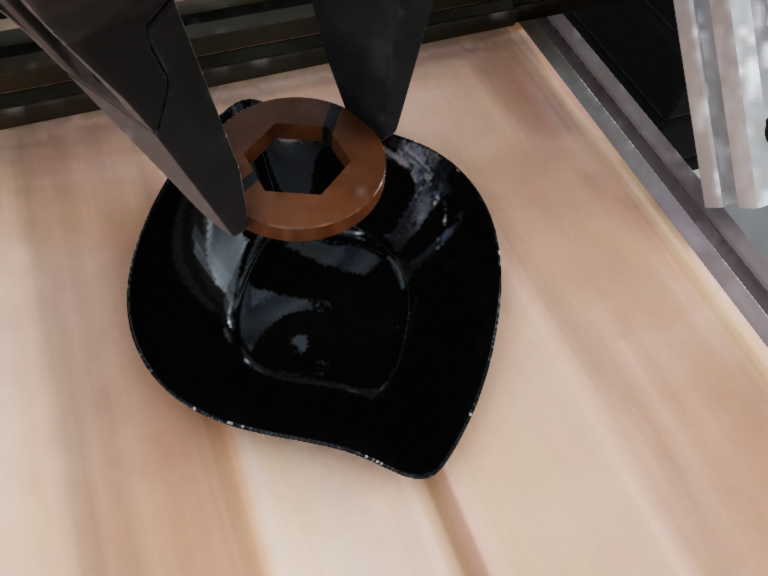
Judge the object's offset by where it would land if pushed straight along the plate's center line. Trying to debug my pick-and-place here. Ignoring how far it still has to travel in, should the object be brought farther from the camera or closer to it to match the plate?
Closer
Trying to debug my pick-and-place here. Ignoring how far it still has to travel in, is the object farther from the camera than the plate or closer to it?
Farther
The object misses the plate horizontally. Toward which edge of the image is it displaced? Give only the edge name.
left
